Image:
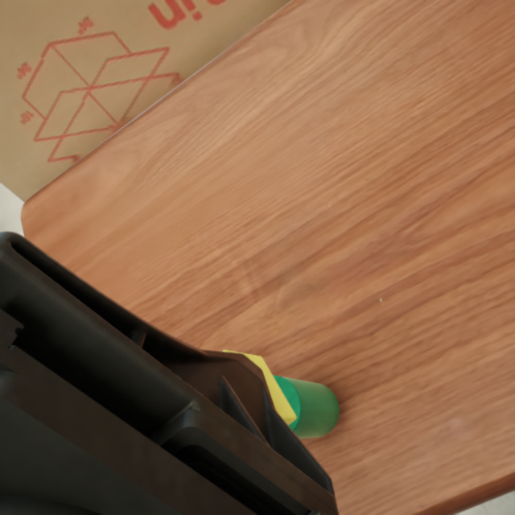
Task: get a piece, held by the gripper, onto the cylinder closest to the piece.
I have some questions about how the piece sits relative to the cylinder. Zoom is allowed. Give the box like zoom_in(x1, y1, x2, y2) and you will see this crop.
zoom_in(190, 330, 340, 480)
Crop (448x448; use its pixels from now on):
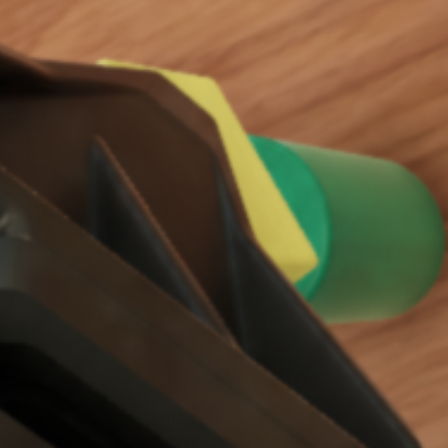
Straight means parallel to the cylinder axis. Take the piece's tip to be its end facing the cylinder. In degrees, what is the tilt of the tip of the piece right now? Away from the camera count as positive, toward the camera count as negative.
-5°
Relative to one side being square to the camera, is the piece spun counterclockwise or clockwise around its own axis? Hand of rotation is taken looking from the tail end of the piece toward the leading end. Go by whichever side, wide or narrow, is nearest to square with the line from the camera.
Counterclockwise
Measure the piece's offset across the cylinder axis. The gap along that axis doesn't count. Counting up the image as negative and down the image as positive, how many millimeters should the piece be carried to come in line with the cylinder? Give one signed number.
+0.7 mm
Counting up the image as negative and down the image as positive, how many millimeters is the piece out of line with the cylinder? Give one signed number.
-0.7 mm
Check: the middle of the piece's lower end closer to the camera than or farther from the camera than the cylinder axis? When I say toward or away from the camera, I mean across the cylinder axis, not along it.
Closer
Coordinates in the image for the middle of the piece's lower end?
[193, 225]
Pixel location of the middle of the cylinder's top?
[239, 231]
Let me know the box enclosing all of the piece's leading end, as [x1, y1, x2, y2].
[74, 75, 325, 381]
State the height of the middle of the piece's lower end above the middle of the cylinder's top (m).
0.0227
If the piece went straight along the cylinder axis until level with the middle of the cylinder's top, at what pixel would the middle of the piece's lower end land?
[257, 227]
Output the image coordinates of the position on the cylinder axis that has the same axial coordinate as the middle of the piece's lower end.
[174, 230]
